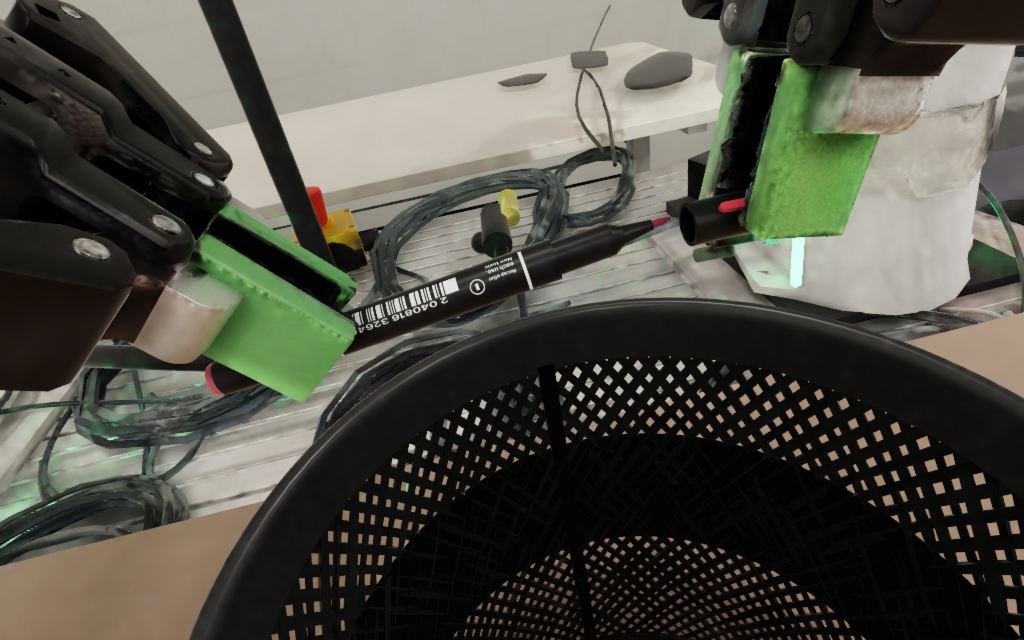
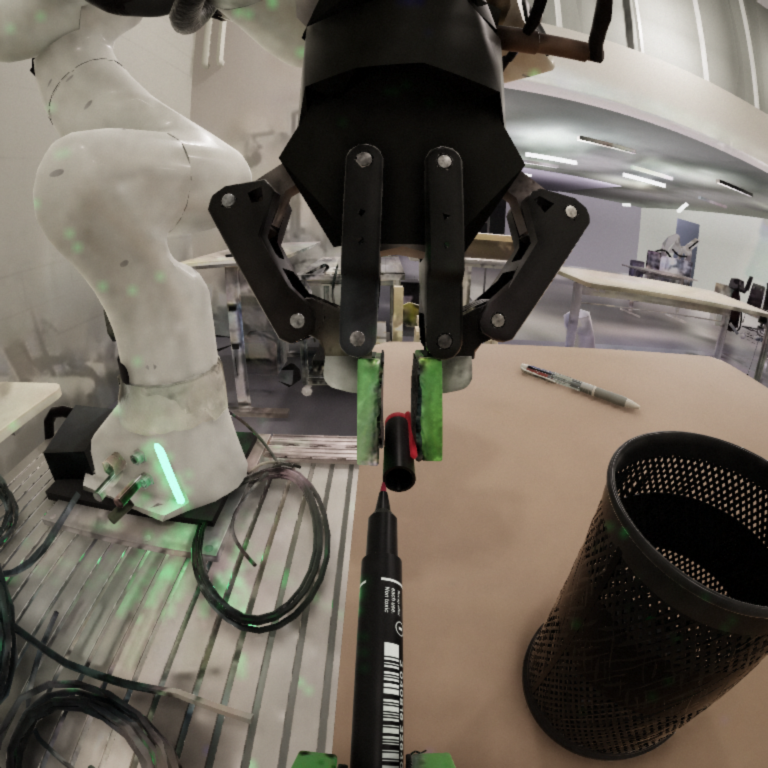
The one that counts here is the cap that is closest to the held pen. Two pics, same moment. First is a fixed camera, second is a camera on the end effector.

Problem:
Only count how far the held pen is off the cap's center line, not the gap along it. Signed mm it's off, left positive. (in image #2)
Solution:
5.0 mm
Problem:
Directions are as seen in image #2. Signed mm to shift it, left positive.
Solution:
-5.0 mm
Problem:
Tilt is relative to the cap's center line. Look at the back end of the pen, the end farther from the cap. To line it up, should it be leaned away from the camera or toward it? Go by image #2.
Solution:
Toward it
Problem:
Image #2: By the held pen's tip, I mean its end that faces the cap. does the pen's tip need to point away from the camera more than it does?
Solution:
yes
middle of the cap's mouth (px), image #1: [687, 224]
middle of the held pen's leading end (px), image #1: [670, 217]
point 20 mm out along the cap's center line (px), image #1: [609, 243]
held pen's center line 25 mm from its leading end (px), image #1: [577, 251]
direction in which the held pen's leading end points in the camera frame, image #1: [0.94, -0.33, -0.03]
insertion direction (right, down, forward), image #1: [0.97, -0.23, 0.04]
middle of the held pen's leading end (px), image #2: [383, 482]
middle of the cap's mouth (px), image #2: [399, 479]
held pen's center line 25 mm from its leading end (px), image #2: [382, 545]
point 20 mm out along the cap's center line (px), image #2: [400, 521]
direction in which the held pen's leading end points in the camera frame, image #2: [0.01, -0.52, 0.86]
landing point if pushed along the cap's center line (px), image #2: [383, 478]
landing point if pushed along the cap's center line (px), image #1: [679, 215]
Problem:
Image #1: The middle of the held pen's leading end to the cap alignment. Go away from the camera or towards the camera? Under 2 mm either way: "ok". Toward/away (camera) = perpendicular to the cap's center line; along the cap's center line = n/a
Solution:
towards
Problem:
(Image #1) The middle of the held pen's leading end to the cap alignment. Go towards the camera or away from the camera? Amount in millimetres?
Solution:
4.3 mm towards
